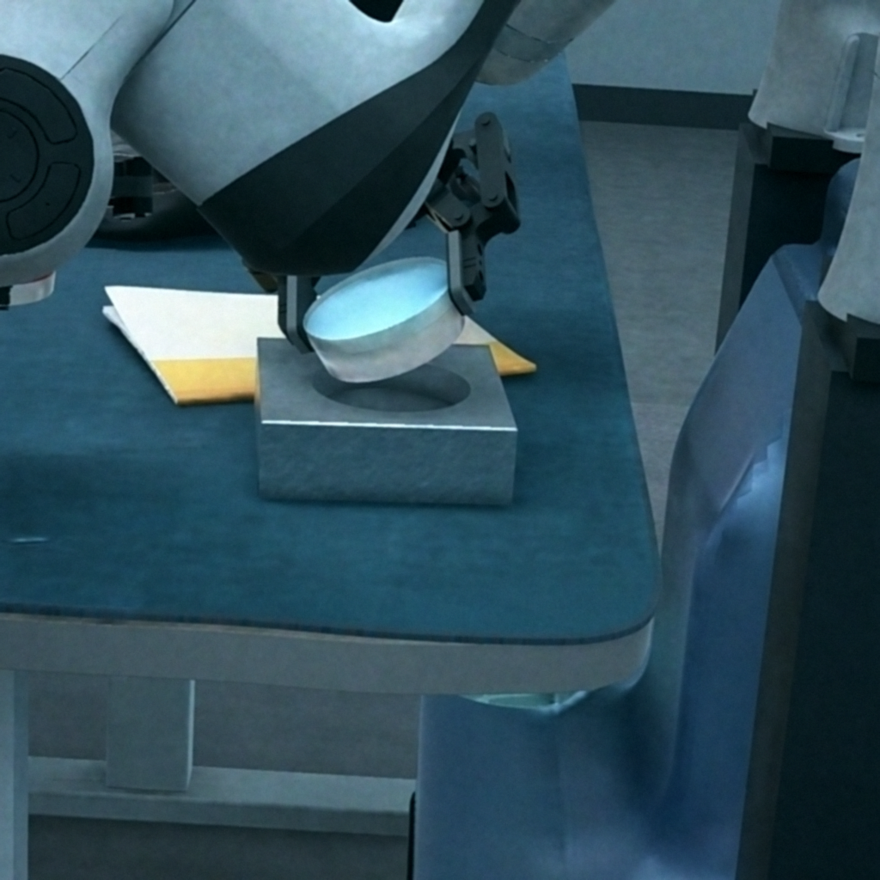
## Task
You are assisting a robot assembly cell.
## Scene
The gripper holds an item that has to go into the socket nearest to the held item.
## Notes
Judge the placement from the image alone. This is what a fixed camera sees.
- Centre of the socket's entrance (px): (391, 384)
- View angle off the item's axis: 66°
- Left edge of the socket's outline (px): (310, 379)
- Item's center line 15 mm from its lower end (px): (386, 317)
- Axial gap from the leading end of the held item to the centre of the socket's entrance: 21.7 mm
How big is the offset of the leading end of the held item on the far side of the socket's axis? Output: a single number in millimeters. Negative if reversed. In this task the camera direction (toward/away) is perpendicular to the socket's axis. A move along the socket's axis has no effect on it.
-0.5
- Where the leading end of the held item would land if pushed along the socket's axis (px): (393, 385)
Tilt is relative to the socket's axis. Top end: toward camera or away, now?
toward
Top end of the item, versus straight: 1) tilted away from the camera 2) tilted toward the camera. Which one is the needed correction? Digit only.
1
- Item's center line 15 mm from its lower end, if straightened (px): (398, 314)
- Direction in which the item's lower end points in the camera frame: [0.33, 0.83, 0.45]
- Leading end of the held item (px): (396, 343)
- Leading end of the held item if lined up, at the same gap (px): (393, 343)
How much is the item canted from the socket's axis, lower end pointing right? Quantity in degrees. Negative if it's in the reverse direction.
23
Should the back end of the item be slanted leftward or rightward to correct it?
It should be slanted rightward.
